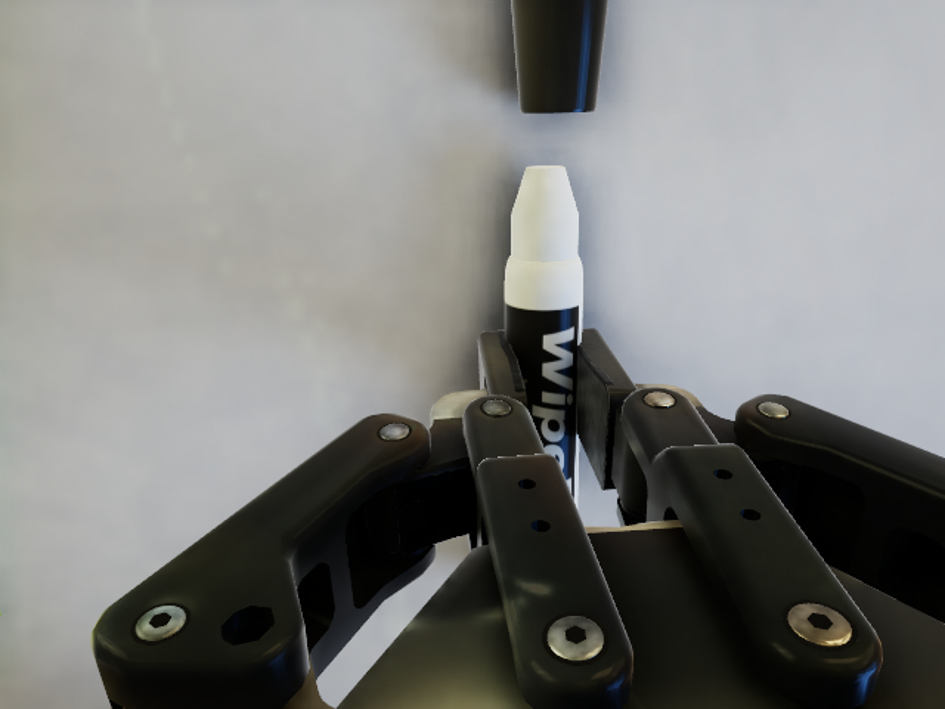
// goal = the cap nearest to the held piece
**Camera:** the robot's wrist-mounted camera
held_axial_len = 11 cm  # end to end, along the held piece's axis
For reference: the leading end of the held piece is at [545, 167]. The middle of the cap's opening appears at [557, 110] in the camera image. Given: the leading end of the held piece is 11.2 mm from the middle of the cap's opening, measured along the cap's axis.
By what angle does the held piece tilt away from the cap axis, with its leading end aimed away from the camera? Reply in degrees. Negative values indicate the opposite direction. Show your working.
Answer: Leading end at [545, 167]
50 mm back along its center line: [541, 390]
If it were straight, that would be at [542, 387]
The difference has a component of 2.4 px nearer to the camera
At about 1.7 px/mm, that's 2.4 / 1.7 = 1.4 mm
Its rear end leans asin(1.4 / 50) = 2° that way, so its leading end points further from the camera
Answer: 2
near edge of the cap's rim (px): [557, 111]
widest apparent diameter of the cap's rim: 73 px
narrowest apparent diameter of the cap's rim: 2 px
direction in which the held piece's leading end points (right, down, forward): [-0.02, -0.95, -0.32]
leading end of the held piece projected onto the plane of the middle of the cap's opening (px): [546, 110]
